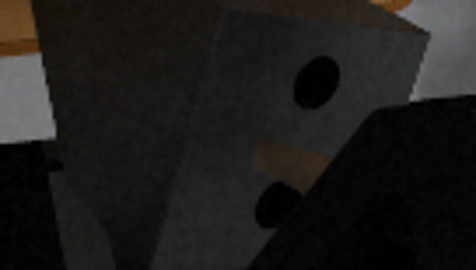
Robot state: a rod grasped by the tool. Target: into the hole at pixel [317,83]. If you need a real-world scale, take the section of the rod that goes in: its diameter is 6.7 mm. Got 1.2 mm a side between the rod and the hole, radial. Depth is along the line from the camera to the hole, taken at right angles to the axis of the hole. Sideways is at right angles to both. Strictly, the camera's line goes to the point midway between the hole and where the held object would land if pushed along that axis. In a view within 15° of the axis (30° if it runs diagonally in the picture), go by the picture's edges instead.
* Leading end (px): (264, 153)
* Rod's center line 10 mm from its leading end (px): (313, 174)
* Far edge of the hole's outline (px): (332, 96)
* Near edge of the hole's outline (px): (300, 69)
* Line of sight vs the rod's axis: 46 degrees
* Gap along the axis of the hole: 0.62 cm
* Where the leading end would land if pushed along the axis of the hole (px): (243, 134)

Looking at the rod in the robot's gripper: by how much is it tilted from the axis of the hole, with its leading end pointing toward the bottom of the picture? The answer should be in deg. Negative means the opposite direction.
+12

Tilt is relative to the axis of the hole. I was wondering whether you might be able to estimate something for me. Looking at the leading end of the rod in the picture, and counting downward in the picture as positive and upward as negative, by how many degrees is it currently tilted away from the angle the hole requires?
+12°

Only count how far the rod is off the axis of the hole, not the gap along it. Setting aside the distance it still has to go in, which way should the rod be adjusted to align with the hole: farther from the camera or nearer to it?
Farther

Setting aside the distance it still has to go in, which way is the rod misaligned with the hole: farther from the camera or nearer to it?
Nearer

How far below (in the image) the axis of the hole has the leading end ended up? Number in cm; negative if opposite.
+1.30

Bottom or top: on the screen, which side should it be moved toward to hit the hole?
top
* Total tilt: 12 degrees
